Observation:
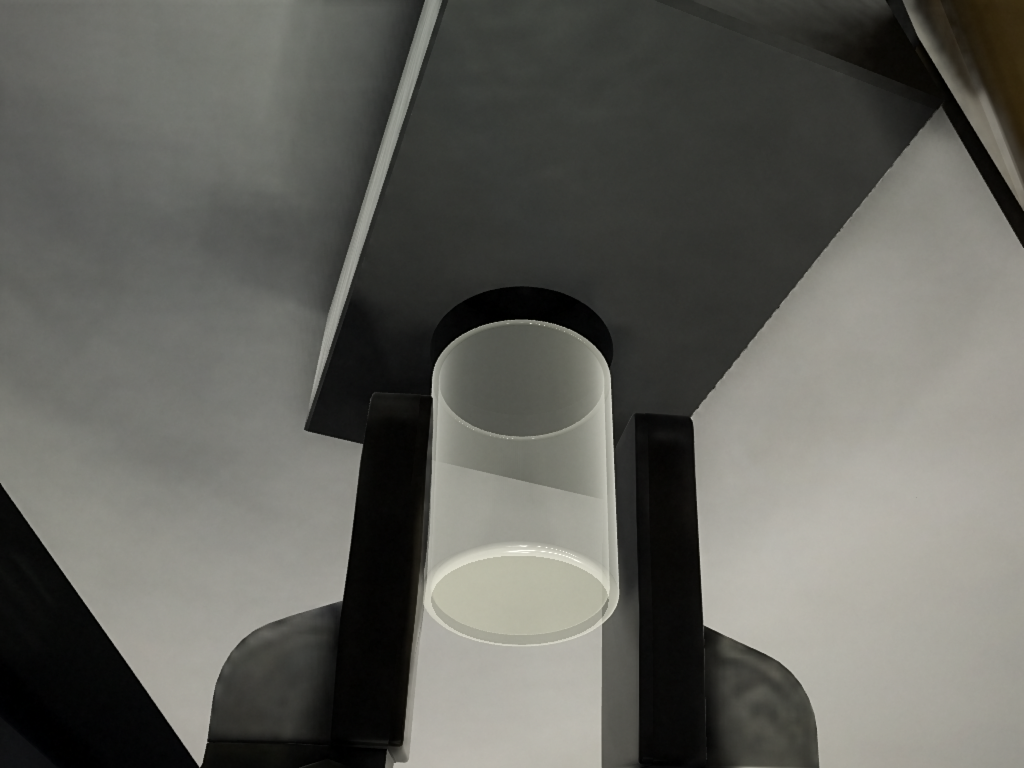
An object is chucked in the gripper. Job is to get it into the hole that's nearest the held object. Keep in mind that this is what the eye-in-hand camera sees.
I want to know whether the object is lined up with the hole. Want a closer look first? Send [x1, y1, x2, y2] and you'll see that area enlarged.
[270, 170, 750, 650]
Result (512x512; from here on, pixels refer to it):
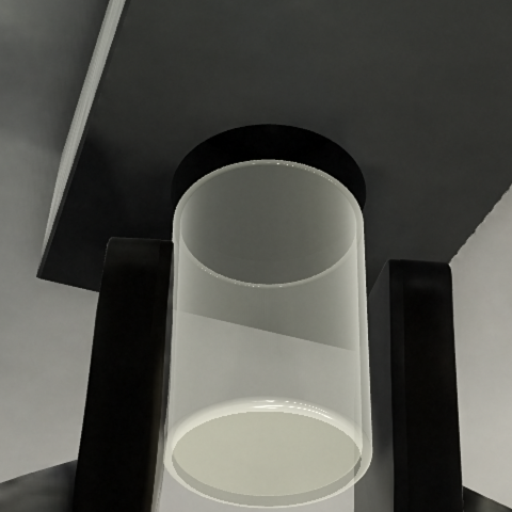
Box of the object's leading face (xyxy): [174, 158, 363, 287]
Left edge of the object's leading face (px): [173, 227]
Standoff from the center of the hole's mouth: 2.9 mm
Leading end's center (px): [268, 227]
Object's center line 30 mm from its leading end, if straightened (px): [268, 436]
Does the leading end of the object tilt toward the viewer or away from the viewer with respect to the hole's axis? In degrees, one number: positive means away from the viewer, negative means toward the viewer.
0
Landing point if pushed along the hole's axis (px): [268, 210]
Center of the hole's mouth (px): [268, 197]
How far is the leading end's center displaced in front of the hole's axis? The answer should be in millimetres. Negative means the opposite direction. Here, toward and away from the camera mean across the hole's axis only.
-2.3
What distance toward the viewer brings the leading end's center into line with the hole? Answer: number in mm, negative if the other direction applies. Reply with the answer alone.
2.3
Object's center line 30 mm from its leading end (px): [267, 435]
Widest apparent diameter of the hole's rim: 195 px
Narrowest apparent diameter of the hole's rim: 136 px
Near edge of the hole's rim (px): [268, 124]
